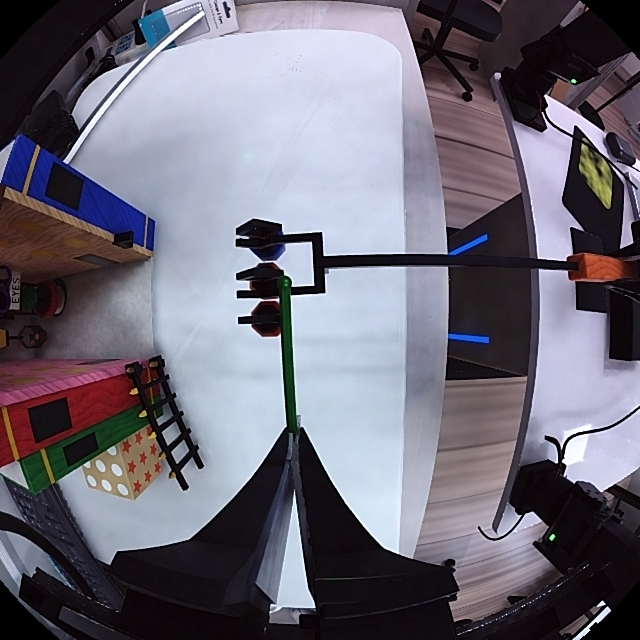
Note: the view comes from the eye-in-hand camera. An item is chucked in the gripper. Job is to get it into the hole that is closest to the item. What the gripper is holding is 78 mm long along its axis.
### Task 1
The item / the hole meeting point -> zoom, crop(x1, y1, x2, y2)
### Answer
crop(230, 210, 390, 370)
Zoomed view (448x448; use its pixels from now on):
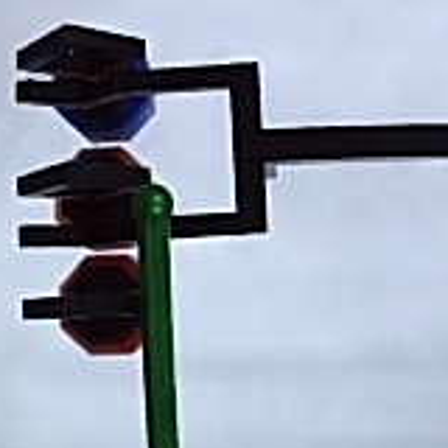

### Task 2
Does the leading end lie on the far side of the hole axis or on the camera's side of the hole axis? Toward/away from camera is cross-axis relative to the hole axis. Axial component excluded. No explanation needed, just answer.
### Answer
camera's side

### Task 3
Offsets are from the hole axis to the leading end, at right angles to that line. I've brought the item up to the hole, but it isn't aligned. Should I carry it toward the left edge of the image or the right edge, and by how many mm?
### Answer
The left edge, 9.2 mm

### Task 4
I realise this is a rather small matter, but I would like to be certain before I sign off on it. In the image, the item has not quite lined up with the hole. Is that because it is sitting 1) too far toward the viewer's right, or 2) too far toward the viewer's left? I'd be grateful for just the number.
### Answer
1

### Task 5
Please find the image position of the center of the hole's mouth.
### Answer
[83, 192]

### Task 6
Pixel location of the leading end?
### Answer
[151, 182]

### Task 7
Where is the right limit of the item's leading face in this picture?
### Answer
[170, 182]

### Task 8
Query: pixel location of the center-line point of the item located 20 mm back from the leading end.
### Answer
[157, 340]

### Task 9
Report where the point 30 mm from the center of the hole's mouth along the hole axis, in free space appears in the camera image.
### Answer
[94, 408]

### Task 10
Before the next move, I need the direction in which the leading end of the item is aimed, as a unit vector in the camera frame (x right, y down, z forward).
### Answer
[-0.03, -1.00, -0.08]

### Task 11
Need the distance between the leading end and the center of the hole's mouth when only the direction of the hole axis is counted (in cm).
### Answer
0.06

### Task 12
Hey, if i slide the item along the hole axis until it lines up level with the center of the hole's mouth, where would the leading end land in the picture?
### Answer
[151, 178]
